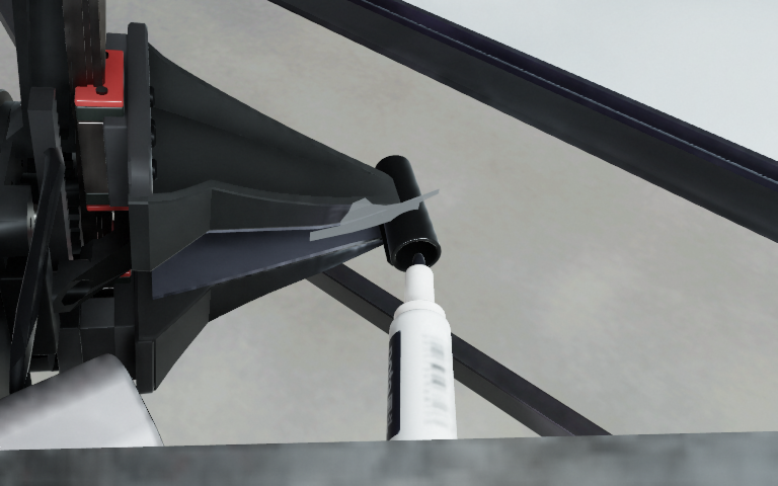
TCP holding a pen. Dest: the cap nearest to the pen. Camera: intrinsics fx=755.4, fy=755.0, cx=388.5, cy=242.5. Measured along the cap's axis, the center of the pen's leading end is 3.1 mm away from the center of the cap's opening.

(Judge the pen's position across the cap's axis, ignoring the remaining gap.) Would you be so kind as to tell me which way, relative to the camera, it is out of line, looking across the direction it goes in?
Toward the camera
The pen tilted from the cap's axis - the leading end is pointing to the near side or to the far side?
Far side
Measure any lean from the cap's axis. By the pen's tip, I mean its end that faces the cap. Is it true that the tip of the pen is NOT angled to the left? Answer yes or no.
yes
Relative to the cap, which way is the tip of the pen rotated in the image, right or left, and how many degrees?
Right, 10 degrees
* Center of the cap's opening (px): (416, 256)
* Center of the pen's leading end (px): (418, 254)
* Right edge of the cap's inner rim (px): (437, 250)
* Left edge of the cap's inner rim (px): (395, 262)
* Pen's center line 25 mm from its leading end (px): (419, 323)
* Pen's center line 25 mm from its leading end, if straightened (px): (439, 328)
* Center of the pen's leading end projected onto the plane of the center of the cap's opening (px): (416, 245)
